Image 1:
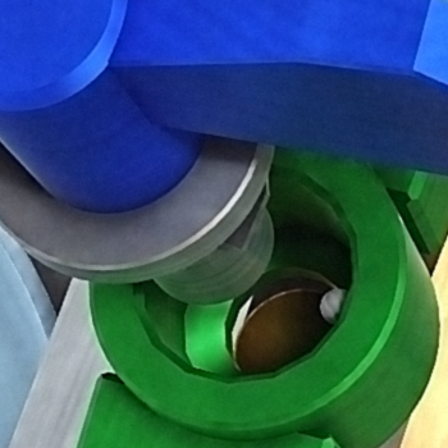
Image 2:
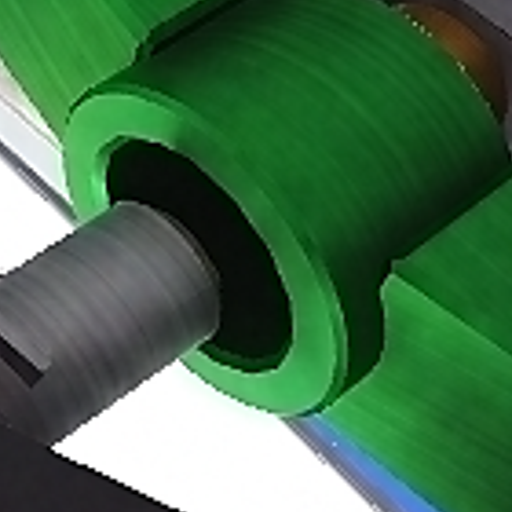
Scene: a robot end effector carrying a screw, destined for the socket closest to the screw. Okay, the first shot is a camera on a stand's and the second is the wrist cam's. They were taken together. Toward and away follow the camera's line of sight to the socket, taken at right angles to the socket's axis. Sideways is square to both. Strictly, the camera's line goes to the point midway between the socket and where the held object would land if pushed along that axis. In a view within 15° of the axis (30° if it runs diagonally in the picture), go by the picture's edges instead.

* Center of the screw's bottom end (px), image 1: (213, 247)
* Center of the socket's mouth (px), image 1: (245, 271)
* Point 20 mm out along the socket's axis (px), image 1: (185, 192)
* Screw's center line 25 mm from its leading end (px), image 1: (135, 148)
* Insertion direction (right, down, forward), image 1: [0.15, 0.30, 0.94]
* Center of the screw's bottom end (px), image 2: (176, 259)
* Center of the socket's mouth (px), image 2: (185, 254)
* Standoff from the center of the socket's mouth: 2 mm
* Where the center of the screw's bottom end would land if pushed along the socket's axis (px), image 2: (199, 243)
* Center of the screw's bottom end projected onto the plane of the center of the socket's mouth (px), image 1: (220, 256)
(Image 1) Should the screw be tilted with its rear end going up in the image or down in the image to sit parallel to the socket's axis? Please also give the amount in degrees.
1° up
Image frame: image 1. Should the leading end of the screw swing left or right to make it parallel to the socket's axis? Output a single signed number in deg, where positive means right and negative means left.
+1
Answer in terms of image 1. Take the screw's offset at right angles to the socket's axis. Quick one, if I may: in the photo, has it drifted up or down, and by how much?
Up, 2 mm
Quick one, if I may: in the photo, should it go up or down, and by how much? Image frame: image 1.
Down, 2 mm
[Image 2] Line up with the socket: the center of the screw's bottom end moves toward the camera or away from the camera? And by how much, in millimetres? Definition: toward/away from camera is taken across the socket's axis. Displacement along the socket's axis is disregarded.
3 mm away
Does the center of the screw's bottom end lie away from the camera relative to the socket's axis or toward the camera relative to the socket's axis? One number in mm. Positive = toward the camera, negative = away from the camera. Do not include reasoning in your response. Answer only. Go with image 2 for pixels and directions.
+3
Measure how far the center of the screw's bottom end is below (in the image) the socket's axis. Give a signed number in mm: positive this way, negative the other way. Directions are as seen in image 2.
0
